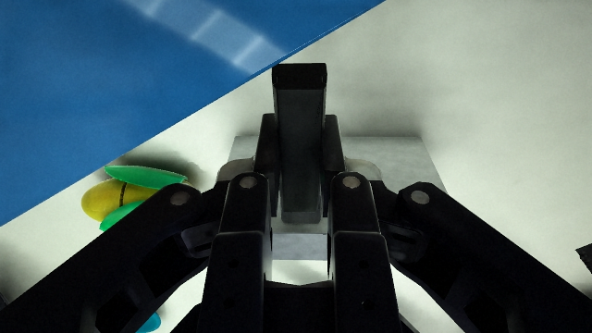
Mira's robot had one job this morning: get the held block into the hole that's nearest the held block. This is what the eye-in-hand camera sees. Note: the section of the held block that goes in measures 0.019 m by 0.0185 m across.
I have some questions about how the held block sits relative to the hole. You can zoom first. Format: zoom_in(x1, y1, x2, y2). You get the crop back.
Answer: zoom_in(110, 30, 390, 310)
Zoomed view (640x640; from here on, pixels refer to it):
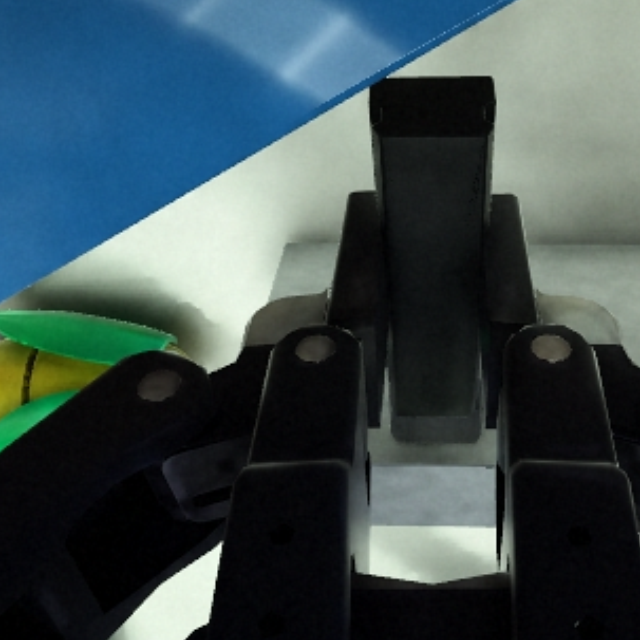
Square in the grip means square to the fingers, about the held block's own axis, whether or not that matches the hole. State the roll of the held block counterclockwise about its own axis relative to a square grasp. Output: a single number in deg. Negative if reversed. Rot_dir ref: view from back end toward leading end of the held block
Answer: 0
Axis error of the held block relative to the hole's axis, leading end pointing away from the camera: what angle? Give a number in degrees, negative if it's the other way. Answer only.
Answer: 11
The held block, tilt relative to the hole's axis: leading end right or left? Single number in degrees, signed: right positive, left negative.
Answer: 0
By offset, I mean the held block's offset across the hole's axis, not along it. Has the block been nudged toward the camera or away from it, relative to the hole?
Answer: Toward it
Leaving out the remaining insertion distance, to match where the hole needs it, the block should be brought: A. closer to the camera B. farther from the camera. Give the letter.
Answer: B
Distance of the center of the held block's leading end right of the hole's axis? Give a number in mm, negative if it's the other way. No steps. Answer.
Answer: -0.5
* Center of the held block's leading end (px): [432, 383]
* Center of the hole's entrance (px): [434, 408]
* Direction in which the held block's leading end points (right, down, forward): [0.01, 0.66, 0.75]
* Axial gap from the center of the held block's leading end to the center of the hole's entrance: 13.5 mm
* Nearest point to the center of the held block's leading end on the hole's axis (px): [434, 364]
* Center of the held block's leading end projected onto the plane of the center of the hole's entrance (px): [432, 428]
